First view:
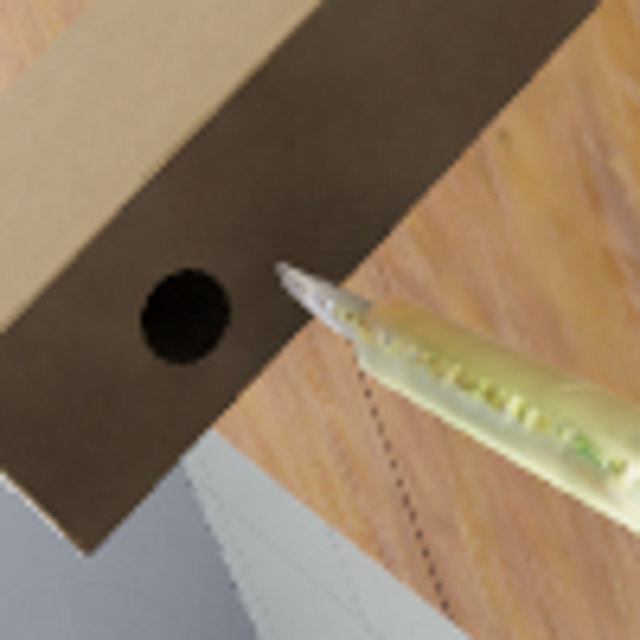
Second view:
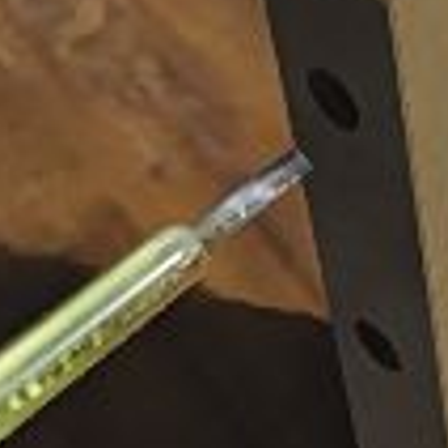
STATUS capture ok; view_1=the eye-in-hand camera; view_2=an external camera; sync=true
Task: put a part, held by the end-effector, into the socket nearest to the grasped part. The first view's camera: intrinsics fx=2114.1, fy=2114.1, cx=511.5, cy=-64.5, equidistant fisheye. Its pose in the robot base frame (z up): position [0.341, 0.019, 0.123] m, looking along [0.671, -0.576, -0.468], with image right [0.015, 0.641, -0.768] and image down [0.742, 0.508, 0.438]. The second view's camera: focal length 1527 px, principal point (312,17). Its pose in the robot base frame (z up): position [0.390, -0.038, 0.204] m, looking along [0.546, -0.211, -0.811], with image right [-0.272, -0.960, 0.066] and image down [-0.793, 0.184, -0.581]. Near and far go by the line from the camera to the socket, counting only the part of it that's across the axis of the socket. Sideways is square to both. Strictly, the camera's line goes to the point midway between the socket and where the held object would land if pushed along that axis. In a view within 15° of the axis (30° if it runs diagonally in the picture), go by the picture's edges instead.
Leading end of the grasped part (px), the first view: (285,279)
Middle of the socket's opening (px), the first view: (185,317)
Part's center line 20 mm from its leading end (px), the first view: (428,356)
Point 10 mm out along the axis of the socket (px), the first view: (248,354)
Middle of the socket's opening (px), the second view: (333,98)
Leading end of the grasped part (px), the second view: (303,157)
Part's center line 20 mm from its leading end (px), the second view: (143,281)
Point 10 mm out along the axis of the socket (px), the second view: (254,160)
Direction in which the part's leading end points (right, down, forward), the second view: [0.73, -0.52, 0.45]
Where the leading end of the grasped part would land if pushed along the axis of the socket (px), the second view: (327,138)
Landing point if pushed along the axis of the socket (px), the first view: (265,268)
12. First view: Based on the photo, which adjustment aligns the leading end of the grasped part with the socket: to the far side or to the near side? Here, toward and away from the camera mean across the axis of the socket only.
Near side
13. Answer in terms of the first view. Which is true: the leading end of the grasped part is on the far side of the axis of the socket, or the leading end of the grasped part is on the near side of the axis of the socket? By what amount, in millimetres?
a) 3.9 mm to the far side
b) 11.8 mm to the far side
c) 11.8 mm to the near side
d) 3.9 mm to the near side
a
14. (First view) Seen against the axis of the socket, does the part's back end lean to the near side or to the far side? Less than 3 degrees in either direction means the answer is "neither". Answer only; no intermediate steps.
neither
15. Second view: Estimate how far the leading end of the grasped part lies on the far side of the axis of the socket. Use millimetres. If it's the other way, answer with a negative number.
6.6
